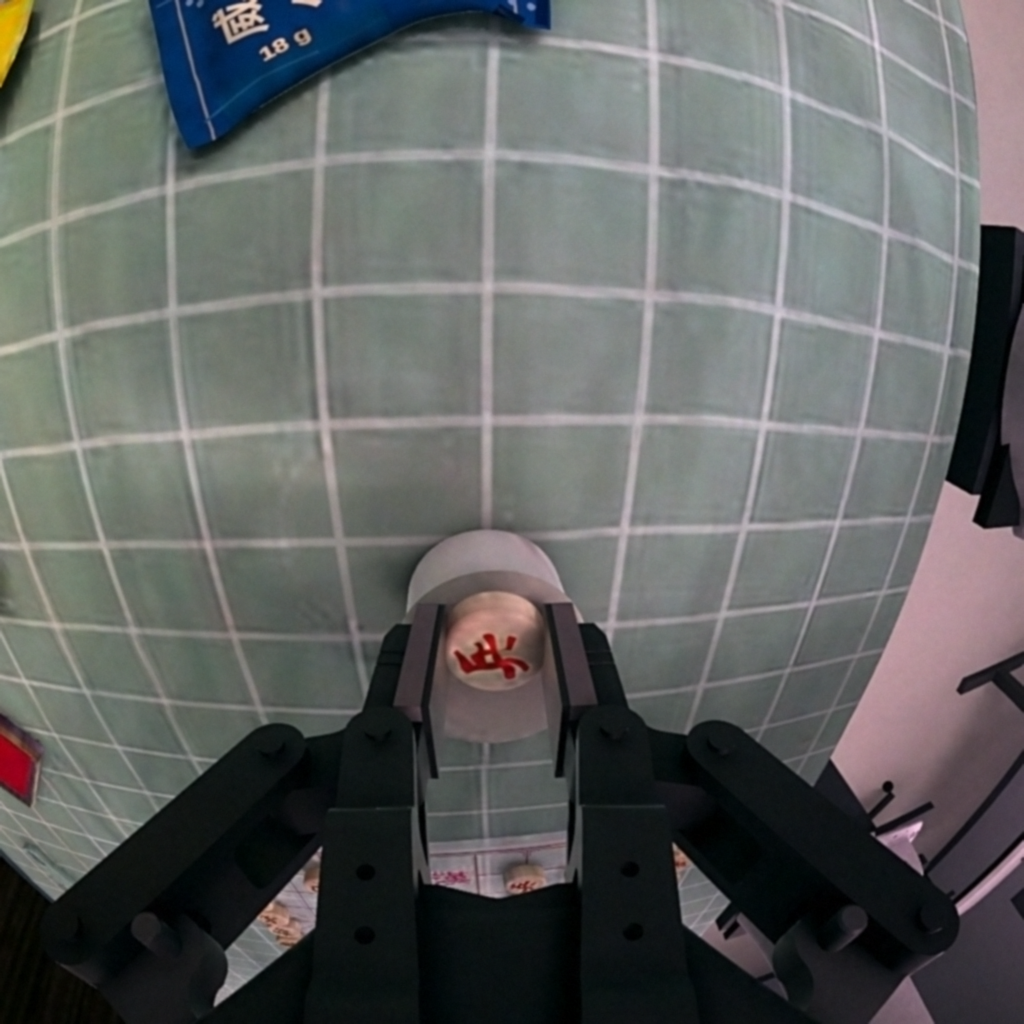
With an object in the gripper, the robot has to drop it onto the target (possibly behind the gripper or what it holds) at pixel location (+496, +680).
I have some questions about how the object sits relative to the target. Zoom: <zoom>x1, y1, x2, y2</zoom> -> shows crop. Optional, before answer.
<zoom>180, 230, 740, 790</zoom>
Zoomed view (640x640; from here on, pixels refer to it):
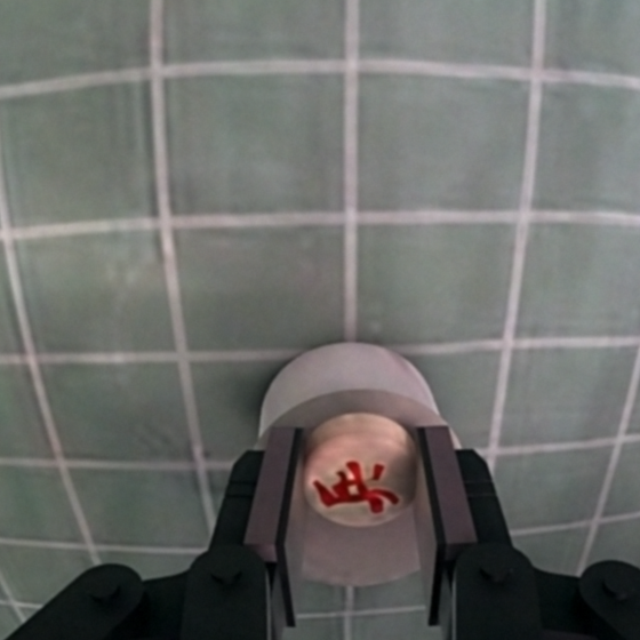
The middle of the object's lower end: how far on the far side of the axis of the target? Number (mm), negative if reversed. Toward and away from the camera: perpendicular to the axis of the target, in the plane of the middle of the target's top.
-18.9
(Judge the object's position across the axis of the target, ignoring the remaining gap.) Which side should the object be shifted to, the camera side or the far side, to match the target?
The far side, 18.9 mm.
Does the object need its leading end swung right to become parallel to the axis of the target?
no
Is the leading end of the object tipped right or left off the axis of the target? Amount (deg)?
5 degrees right
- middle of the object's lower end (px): (360, 457)
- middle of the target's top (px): (361, 515)
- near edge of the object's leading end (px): (353, 410)
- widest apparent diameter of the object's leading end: 114 px
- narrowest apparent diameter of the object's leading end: 89 px
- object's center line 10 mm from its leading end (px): (360, 486)
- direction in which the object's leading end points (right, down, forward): [-0.03, -0.42, 0.91]
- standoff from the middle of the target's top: 1.7 mm
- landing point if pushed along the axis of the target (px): (359, 452)
